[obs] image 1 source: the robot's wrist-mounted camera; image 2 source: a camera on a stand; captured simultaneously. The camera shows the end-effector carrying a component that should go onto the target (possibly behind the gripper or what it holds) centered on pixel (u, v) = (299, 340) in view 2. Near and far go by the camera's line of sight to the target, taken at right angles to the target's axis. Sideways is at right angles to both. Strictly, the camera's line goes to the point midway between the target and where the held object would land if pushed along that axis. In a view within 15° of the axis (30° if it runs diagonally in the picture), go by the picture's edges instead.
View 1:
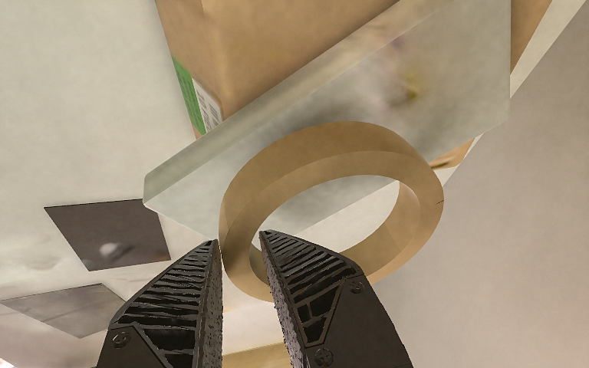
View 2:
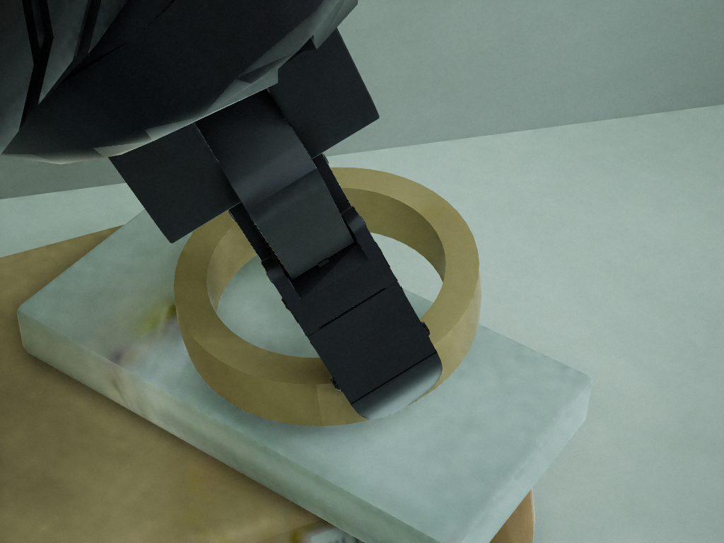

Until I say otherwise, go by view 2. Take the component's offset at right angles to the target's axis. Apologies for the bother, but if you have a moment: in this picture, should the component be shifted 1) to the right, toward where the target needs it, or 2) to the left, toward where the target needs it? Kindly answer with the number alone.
2
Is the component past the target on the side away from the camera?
No
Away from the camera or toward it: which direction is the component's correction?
Away from the camera.
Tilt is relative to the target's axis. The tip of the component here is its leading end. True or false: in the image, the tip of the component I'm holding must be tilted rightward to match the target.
False
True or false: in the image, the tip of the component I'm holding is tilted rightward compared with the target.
True
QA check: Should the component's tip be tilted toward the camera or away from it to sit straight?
The tip should be tilted 3.3° toward the camera.
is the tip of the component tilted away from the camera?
yes
